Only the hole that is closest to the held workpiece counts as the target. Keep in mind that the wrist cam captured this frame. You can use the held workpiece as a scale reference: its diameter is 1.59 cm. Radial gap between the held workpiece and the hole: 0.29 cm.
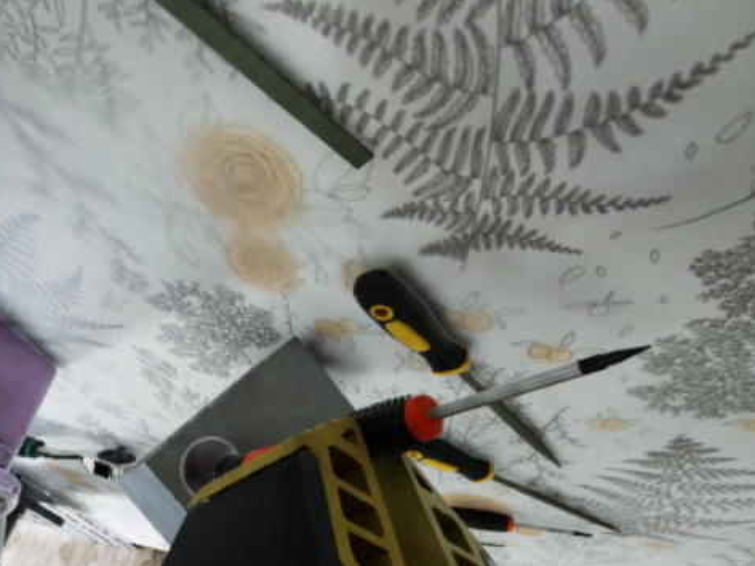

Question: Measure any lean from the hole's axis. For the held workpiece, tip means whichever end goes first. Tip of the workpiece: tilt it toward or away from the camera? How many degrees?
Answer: Away, 5°
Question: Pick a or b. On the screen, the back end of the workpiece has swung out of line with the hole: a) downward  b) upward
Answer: a
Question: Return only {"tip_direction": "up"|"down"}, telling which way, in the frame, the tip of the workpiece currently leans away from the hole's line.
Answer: {"tip_direction": "up"}
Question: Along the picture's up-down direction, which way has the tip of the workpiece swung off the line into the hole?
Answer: Upward
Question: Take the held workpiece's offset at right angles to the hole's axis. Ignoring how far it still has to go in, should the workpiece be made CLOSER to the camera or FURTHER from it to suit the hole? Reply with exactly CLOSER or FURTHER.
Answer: CLOSER
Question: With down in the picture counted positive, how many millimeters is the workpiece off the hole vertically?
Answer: 5.5 mm
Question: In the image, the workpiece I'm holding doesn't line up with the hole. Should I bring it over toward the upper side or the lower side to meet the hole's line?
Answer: upper
